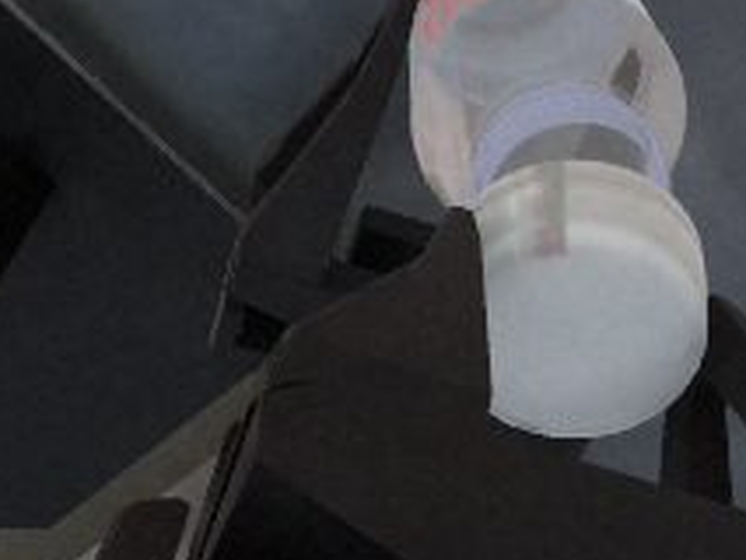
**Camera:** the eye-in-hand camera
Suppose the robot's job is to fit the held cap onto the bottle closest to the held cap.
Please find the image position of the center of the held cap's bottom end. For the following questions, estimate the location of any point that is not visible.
(573, 268)

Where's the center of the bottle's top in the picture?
(575, 207)

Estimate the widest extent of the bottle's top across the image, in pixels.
194 px

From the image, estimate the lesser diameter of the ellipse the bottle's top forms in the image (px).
171 px

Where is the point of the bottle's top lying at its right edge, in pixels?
(669, 180)

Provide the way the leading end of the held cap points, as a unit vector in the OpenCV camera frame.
[0.01, -0.60, 0.80]

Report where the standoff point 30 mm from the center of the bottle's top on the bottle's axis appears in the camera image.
(600, 290)

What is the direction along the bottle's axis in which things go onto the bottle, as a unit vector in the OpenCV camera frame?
[-0.11, -0.50, 0.86]

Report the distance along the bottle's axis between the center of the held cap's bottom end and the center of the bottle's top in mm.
22.3 mm

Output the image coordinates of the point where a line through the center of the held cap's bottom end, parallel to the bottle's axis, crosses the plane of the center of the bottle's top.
(557, 208)

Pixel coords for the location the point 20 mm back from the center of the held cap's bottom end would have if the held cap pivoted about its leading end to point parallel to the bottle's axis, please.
(590, 332)

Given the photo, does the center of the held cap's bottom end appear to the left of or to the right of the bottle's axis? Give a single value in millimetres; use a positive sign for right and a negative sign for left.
-3.2

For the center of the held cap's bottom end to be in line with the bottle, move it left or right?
Right

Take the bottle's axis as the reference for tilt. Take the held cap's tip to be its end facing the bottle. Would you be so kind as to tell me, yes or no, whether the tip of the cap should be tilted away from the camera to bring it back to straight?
Yes

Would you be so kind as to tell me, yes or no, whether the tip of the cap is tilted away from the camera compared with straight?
No

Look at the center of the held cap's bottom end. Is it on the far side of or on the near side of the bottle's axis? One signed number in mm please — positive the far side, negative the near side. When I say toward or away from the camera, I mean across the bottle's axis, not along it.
-0.9
